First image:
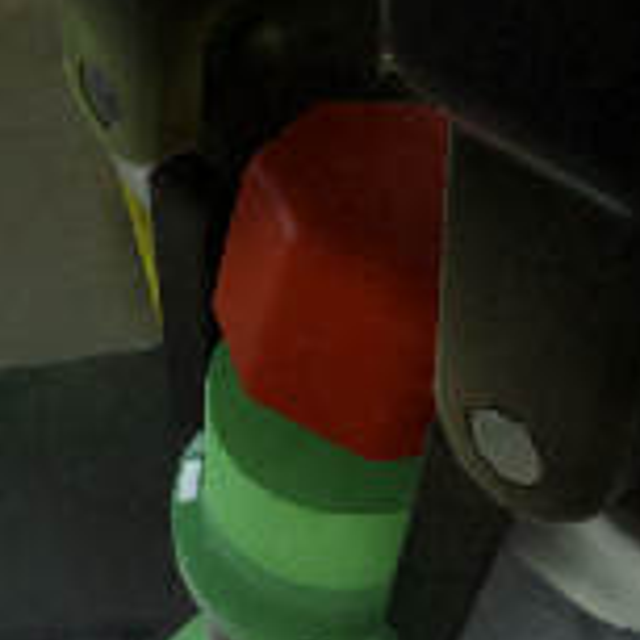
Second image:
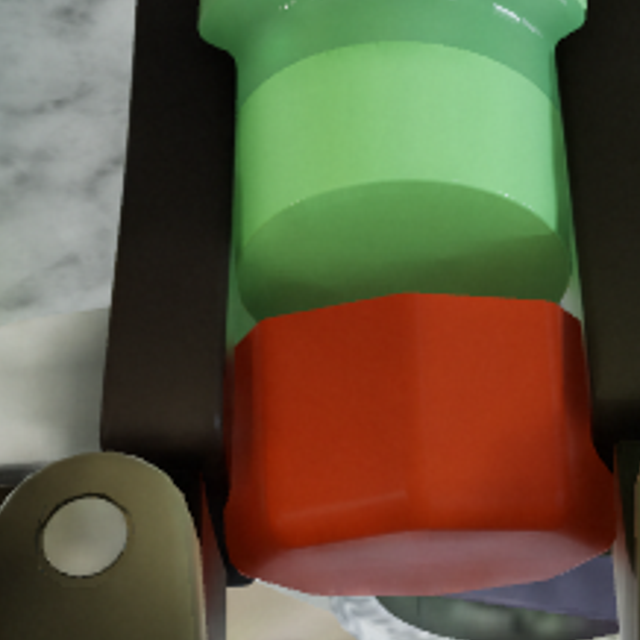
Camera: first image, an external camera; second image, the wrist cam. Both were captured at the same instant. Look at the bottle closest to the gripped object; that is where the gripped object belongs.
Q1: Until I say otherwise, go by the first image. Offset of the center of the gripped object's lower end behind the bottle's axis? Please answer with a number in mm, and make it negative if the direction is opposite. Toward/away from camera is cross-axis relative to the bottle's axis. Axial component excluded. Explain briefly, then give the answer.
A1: The first image: leading end at (378,336), bottle at (354,387)
The second image: leading end at (413,349), bottle at (403,279)
Let g be the gap along the axis, d the offset away from the first image's camera, and s the offset to the right in the first image
s ≈ 1.3 mm
In the first image it looks 3.8 mm out along the axis: 0.57 g + 0.82 d - 0.01 s = 3.8
In the second image it looks 4.4 mm out along the axis: 0.83 g + 0.39 d + 0.39 s = 4.4
Solving: g = 3.7 mm, d = 2.1 mm
So: 2.1

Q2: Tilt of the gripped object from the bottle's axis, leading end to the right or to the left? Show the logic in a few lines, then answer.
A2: Leading end at (378,336)
10 mm back along its center line: (416,226)
If it were straight, that would be at (389,244)
The difference has a component of 25.4 px to the right
At about 15.01 px/mm, that's 25.4 / 15.01 = 1.7 mm
Its back end leans asin(1.7 / 10) = 10° that way, so its leading end points to the left
So: Left

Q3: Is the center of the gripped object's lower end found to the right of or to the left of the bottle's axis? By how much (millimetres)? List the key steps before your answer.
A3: Leading end at (378,336), bottle at (354,387)
Gap along the axis ≈ 3.7 mm
Pushed straight on, it lands at (374,366)
Its miss has a component of 17.9 px to the right
Scale that way ≈ 13.55 px/mm
Offset = 17.9 / 13.55 = 1.3 mm
So: Right, 1.3 mm

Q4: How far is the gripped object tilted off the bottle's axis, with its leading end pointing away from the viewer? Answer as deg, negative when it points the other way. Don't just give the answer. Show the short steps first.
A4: Leading end at (378,336)
10 mm back along its center line: (416,226)
If it were straight, that would be at (389,244)
The difference has a component of 23.5 px away from the viewer
At about 11.02 px/mm, that's 23.5 / 11.02 = 2.1 mm
Its back end leans asin(2.1 / 10) = 12° that way, so its leading end points toward the viewer
So: -12
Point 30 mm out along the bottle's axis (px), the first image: (383,68)
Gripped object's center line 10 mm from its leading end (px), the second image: (421,507)
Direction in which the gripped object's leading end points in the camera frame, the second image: [-0.07, -0.88, 0.47]
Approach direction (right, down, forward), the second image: [-0.04, -0.72, 0.69]
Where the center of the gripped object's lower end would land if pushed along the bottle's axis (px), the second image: (411,300)
